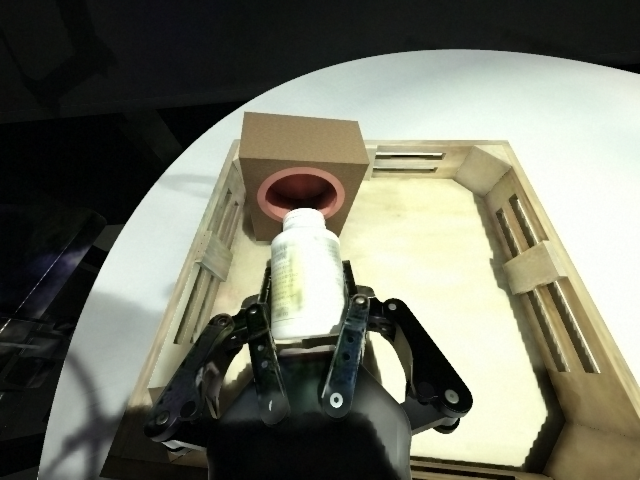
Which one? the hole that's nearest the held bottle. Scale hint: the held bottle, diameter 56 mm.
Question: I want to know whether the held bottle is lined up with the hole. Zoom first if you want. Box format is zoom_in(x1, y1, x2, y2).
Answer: zoom_in(200, 170, 430, 400)
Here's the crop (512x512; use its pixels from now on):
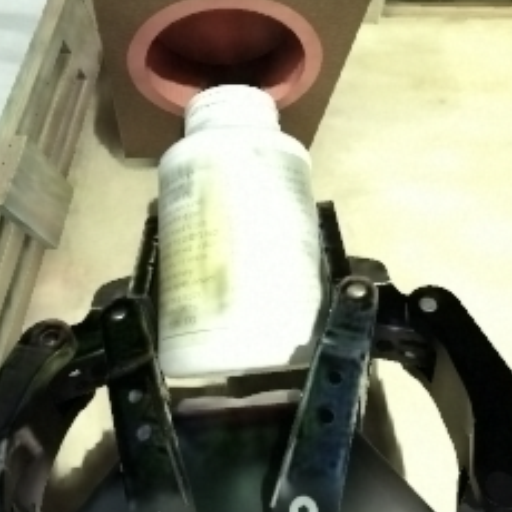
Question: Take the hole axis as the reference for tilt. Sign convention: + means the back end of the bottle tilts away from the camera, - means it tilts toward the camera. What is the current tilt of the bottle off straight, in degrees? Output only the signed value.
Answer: +4
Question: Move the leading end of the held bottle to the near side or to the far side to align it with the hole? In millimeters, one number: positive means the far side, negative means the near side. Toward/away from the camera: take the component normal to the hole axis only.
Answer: -21.6
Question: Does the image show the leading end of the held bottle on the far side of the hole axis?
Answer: Yes
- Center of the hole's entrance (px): (226, 68)
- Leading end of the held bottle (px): (231, 109)
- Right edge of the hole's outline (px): (305, 64)
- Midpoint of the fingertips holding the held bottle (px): (242, 222)
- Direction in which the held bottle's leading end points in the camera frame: [-0.09, -0.90, 0.43]
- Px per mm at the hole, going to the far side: 1.8
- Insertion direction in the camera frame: [-0.09, -0.86, 0.50]
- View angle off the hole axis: 50°
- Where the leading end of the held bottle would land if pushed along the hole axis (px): (230, 103)
